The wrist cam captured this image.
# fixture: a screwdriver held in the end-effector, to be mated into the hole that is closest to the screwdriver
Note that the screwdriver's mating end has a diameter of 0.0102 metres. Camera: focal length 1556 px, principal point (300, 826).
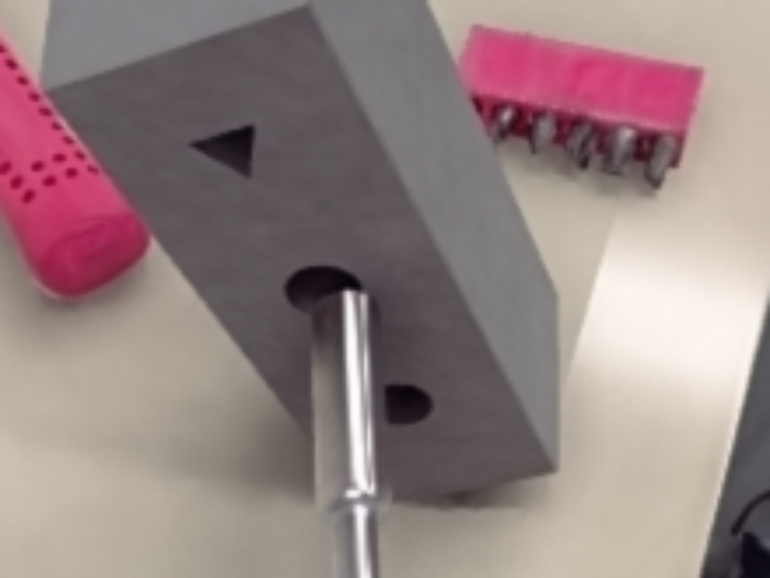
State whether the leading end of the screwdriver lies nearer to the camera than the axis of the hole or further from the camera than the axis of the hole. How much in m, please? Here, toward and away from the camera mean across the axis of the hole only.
0.002 m further
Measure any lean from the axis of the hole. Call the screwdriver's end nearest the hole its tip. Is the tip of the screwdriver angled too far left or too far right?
Too far left
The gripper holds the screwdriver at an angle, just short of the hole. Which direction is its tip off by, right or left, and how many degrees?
Left, 5 degrees
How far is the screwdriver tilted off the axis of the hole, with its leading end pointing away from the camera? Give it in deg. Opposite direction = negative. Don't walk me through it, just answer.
1
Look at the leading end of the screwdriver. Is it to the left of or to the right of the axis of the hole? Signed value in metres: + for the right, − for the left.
0.003
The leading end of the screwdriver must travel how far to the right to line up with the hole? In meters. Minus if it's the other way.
-0.003
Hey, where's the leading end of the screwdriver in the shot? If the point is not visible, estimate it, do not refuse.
(345, 312)
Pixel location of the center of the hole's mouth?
(323, 291)
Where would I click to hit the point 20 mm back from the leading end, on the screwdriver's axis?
(351, 432)
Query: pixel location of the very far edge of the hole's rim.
(322, 316)
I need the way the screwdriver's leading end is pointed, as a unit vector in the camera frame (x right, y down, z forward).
[-0.03, -0.94, 0.33]
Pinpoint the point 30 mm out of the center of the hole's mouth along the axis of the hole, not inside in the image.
(313, 474)
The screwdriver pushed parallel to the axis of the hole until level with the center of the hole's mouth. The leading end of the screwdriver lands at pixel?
(346, 299)
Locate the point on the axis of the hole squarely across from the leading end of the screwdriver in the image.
(323, 304)
